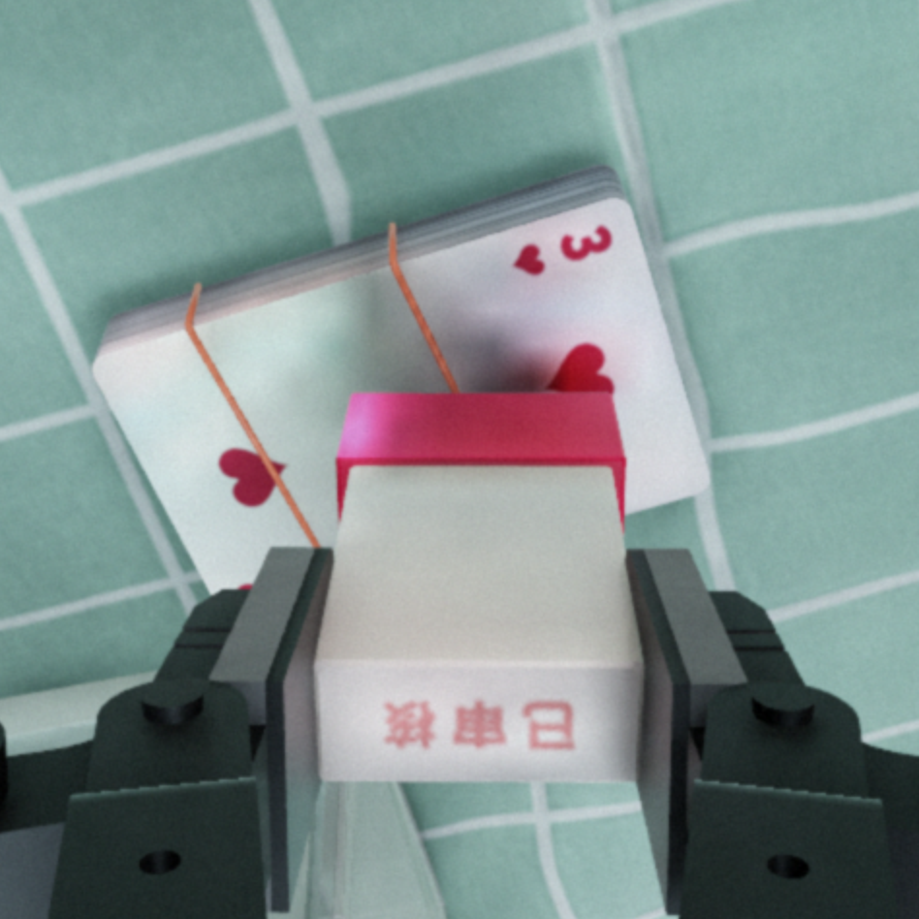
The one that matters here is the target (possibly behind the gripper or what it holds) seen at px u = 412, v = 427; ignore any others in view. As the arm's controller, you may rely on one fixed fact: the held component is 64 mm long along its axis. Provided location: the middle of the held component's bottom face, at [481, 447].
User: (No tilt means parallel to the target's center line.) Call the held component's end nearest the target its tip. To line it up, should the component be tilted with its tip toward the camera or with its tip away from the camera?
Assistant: Tilt it 8° with its tip toward the camera.
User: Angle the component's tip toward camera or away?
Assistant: toward
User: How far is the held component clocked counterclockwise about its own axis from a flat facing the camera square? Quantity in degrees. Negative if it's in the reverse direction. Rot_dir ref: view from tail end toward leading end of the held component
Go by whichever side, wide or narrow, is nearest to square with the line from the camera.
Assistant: 1
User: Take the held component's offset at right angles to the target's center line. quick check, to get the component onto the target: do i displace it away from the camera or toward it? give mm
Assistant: away from the camera, 5.4 mm
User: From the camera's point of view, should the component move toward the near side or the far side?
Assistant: Toward the far side.
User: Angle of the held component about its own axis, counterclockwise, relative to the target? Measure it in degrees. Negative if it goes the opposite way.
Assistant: -18
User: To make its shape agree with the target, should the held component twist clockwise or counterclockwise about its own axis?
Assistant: counterclockwise
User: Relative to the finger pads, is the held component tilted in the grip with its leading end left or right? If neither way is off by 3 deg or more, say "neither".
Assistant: neither
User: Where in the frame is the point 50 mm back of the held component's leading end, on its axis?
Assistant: [479, 646]
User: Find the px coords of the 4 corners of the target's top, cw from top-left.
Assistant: [81, 356], [626, 184], [716, 493], [230, 634]
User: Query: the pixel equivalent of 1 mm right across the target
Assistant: 6.4
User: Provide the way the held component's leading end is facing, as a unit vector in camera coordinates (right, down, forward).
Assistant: [0.01, -0.34, 0.94]
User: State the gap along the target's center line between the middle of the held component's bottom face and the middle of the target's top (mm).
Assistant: 14.7 mm
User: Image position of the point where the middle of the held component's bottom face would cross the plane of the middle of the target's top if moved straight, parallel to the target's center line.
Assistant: [475, 393]
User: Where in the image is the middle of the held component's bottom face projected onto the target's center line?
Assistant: [414, 483]
